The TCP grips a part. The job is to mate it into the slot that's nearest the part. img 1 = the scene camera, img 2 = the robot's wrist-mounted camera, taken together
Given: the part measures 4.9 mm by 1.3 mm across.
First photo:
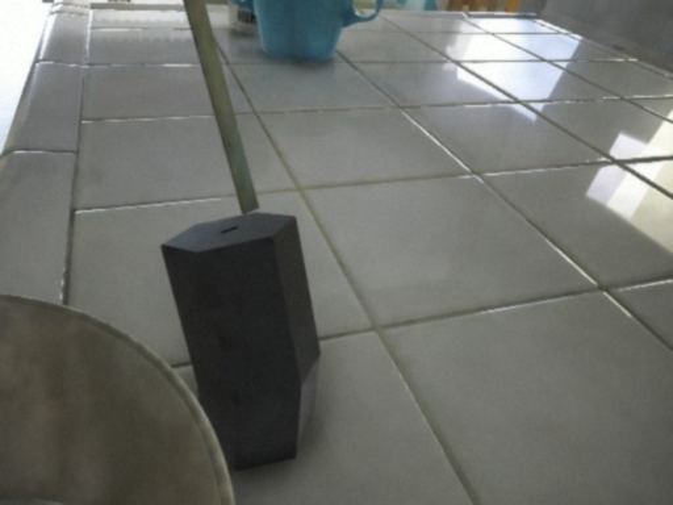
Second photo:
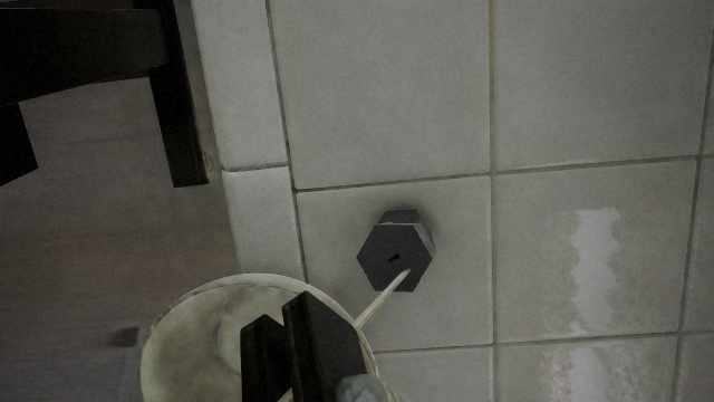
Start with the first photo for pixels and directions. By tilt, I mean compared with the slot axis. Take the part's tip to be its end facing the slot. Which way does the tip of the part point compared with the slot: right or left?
Right
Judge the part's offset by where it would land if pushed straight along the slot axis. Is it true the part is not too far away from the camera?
Yes
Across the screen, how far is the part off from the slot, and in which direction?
6 mm to the right
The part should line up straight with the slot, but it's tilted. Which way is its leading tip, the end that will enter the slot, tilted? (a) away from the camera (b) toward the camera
a
